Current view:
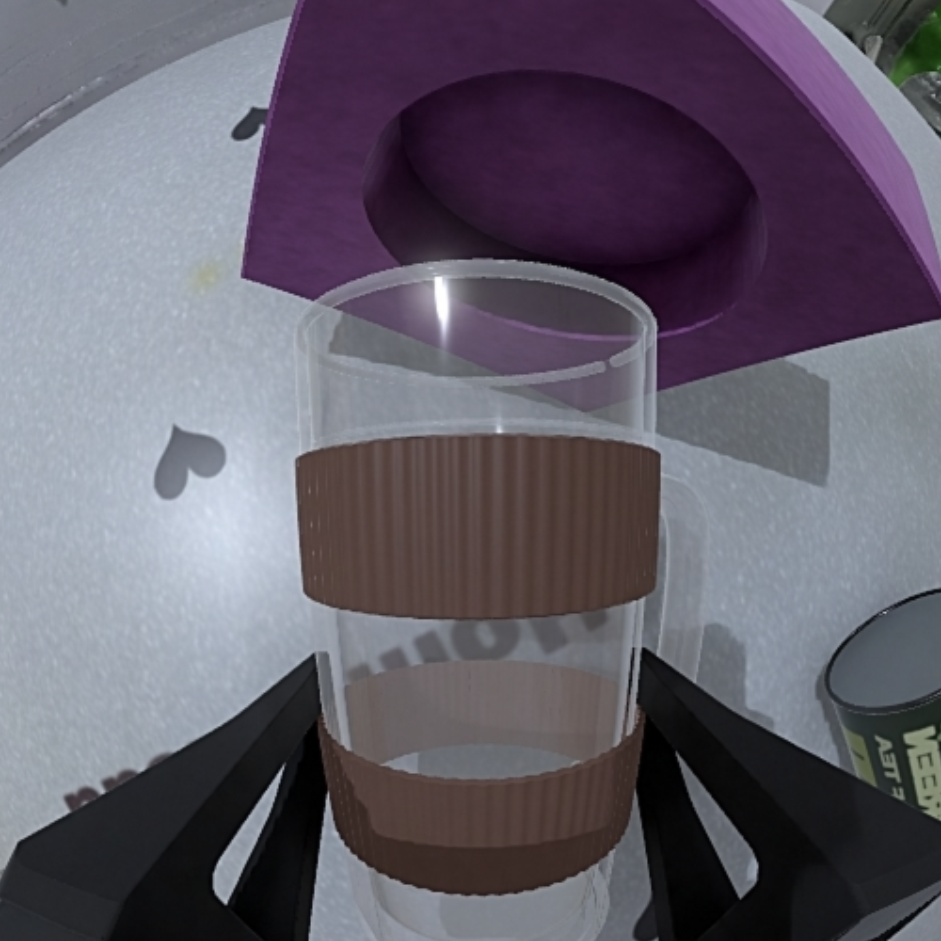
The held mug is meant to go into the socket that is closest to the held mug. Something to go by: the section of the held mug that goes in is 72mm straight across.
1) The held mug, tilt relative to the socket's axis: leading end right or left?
Left
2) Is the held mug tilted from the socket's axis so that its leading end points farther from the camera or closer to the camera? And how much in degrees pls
9 degrees closer
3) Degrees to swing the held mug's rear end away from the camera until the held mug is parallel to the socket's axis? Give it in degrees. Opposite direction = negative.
-9
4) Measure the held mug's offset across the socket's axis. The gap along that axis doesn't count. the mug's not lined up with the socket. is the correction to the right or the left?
to the right
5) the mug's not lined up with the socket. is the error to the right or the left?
to the left
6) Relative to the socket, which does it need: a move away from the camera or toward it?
toward
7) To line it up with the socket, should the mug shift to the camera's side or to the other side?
the camera's side
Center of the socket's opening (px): (559, 238)
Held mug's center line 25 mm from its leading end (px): (477, 457)
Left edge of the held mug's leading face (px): (301, 345)
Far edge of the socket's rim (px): (529, 330)
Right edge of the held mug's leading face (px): (646, 341)
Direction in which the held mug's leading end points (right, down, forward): [-0.02, -1.00, -0.05]
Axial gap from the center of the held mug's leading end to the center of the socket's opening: 17.4 mm
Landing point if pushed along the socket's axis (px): (493, 269)
